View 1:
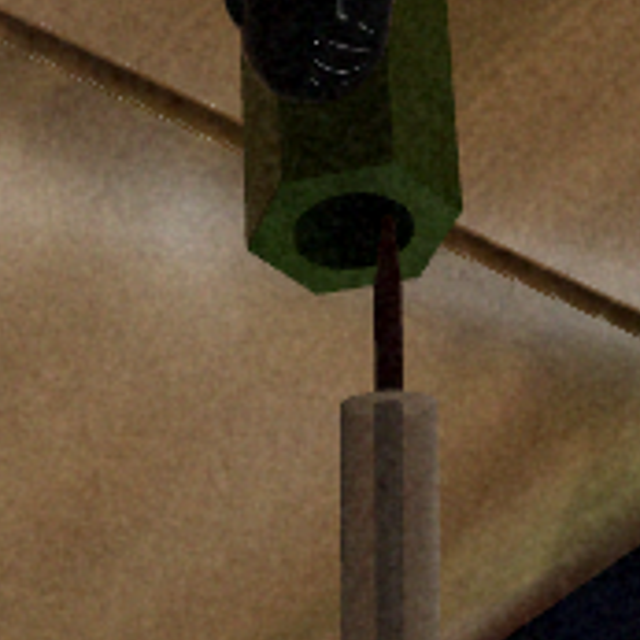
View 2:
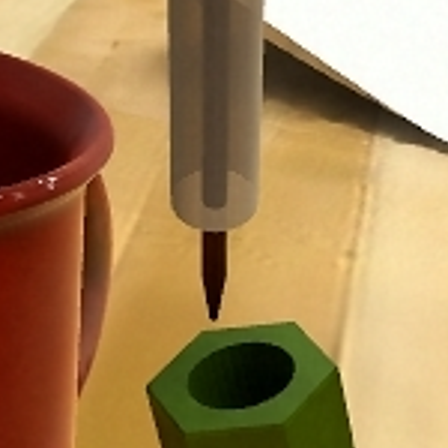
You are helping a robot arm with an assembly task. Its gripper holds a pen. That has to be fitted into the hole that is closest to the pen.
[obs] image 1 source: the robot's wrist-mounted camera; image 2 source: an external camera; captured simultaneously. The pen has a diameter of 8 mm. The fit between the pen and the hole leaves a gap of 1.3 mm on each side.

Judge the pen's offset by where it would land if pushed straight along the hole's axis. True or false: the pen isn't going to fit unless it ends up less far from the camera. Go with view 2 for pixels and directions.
True

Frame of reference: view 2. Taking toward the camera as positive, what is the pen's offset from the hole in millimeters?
-6 mm

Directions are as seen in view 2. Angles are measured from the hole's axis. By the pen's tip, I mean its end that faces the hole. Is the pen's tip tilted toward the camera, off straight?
No.

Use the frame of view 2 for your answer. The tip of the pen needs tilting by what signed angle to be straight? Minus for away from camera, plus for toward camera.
+15°

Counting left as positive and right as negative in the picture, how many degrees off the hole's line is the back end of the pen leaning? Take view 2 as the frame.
-9°

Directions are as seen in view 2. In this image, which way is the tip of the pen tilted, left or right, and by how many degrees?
Left, 9 degrees

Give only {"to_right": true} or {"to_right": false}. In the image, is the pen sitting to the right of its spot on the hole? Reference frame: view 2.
{"to_right": false}

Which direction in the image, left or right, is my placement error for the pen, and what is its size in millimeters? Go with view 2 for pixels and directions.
Left, 1 mm
